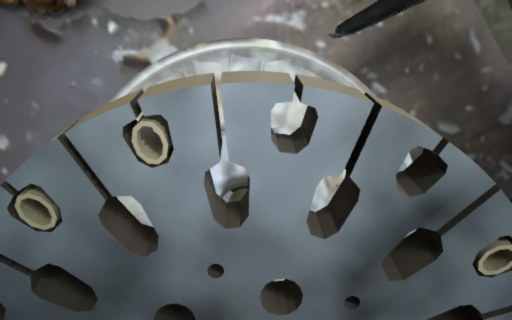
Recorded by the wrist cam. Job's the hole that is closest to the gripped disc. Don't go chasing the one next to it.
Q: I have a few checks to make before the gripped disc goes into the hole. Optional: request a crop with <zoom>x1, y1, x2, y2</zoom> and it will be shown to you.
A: <zoom>170, 110, 330, 270</zoom>
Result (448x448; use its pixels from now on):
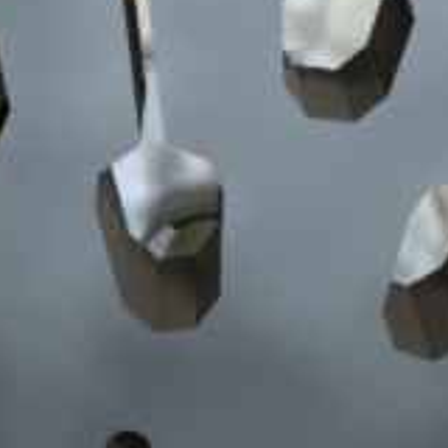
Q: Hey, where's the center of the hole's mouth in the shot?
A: (212, 296)
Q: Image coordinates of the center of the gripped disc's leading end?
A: (210, 264)
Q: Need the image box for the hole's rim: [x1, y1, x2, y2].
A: [119, 205, 304, 385]
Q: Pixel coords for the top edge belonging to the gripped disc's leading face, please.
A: (210, 218)
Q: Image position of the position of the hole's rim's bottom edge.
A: (212, 385)
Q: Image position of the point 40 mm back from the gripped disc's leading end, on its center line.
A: (215, 417)
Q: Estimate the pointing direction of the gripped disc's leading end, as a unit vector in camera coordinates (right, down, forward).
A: [-0.03, -0.33, 0.94]
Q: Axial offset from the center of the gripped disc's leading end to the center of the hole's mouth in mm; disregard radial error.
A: Unclear when looking along the axis: probably 0 to 16 mm. A look from the side would settle it.
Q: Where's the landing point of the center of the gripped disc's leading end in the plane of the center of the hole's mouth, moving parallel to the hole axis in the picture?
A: (210, 259)
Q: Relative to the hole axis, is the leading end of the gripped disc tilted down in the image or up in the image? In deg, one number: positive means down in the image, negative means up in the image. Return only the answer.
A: -11
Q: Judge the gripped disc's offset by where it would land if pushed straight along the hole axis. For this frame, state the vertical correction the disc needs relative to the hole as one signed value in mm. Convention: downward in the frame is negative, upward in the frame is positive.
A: -5 mm
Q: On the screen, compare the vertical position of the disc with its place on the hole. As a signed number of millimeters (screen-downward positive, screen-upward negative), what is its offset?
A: -5 mm
